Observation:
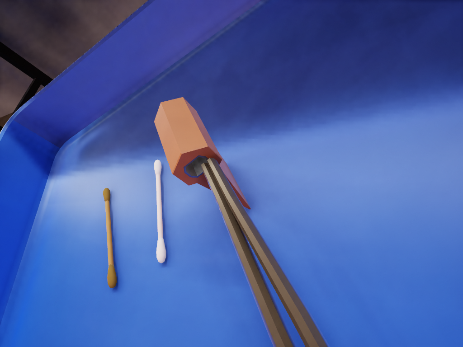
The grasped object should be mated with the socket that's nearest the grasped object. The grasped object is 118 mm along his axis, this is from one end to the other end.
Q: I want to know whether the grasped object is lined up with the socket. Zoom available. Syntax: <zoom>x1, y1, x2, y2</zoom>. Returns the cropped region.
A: <zoom>140, 110, 260, 230</zoom>
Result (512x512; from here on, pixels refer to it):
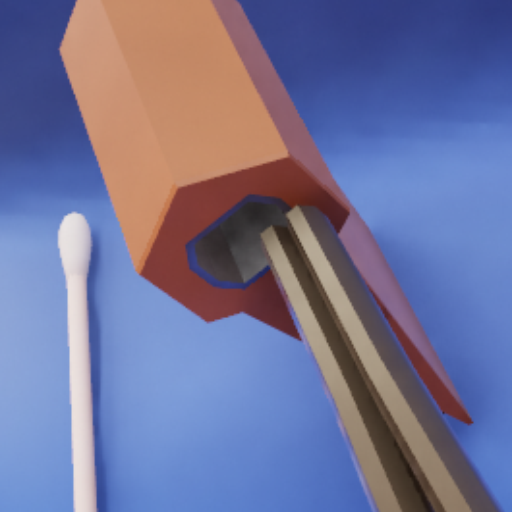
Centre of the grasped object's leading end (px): [294, 232]
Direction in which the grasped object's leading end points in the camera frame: [-0.38, -0.68, 0.63]
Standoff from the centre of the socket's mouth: 1.0 mm
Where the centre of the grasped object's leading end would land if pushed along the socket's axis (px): [291, 225]
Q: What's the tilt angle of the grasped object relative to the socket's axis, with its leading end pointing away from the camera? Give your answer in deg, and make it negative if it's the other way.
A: -2.5
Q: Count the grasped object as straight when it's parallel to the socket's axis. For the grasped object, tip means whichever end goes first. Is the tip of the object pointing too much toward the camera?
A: Yes
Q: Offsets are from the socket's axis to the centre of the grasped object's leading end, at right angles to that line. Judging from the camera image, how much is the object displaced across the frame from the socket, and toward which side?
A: 4.1 mm toward the right
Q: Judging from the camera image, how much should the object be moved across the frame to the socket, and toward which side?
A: 4.1 mm toward the left
